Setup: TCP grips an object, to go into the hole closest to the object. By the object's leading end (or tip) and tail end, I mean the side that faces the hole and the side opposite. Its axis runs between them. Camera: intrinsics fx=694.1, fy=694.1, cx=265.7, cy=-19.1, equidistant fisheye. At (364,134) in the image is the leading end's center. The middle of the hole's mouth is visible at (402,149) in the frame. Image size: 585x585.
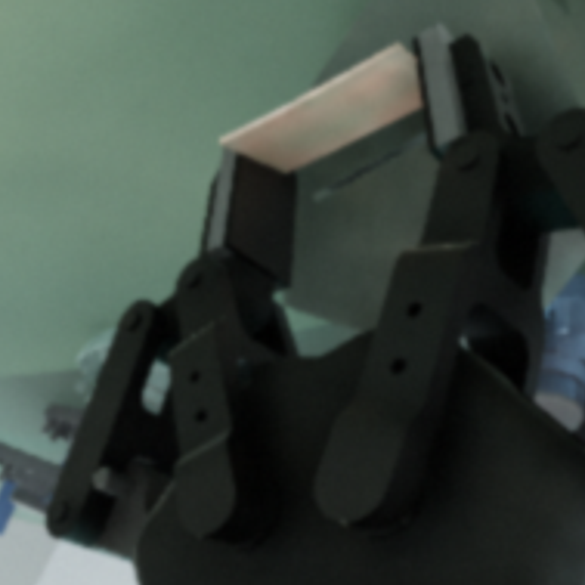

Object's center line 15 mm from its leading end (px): (328,115)
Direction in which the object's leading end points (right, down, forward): [0.66, 0.45, 0.61]
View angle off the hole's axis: 43°
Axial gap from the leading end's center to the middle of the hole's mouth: 10.1 mm
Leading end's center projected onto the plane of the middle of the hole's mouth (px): (390,146)
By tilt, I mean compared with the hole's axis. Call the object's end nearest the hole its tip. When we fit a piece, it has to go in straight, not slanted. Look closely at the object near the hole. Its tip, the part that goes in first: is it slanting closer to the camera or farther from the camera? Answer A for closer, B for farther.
B
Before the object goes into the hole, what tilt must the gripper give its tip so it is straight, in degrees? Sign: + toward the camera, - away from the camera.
+8°
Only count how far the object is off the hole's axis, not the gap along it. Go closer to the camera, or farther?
Closer.
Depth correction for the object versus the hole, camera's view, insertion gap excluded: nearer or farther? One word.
nearer
